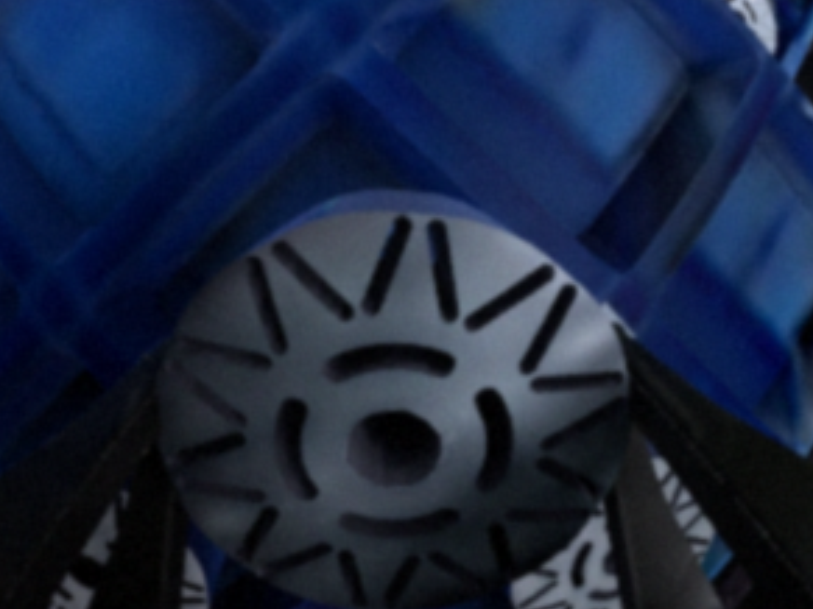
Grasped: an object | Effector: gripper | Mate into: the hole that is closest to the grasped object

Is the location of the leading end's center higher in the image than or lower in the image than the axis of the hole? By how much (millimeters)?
lower, 0.7 mm
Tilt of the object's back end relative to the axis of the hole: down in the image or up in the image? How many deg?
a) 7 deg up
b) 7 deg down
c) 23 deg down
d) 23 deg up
b
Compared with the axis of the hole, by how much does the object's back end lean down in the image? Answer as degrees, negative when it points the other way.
7
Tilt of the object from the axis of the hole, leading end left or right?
right
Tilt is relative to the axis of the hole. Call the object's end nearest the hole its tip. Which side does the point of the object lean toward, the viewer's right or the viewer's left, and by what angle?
The viewer's right, 6°
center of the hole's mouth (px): (342, 327)
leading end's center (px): (392, 357)
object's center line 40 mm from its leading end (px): (393, 448)
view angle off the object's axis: 21 deg
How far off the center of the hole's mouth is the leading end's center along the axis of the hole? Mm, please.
Unclear from nearly end-on: probably 20 to 37 mm. A look from the side would settle it.
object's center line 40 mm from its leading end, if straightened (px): (423, 420)
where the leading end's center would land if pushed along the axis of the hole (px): (378, 329)
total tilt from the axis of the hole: 9 deg
